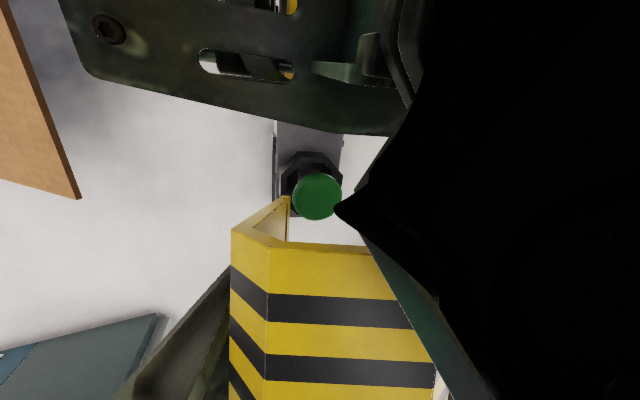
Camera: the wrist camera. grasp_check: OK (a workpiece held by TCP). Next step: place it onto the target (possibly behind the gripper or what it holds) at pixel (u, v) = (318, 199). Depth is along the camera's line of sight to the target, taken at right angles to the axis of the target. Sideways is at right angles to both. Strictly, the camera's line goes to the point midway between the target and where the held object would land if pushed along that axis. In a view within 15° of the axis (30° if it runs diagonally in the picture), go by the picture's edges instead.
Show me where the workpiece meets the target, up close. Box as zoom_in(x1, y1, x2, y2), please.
zoom_in(220, 90, 530, 400)
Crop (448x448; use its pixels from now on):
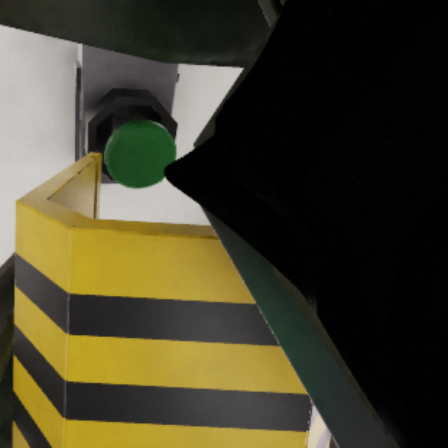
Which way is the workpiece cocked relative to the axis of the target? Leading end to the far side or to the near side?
Far side
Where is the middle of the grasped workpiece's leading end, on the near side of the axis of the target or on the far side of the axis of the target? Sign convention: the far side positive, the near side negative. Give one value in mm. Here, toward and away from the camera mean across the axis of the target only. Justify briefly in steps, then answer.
Leading end at (158, 216), target at (142, 158)
Gap along the axis ≈ 18.1 mm
Pushed straight on, it lands at (147, 193)
Its miss has a component of 33.3 px to the far side
Scale that way ≈ 1.89 px/mm
Offset = 33.3 / 1.89 = 17.6 mm
Answer: 17.6
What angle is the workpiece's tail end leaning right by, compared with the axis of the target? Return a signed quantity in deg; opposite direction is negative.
-4
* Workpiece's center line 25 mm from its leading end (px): (162, 239)
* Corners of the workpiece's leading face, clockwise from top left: (89, 152), (235, 161), (224, 278), (84, 270)
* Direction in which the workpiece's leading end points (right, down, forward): [0.00, -0.13, 0.99]
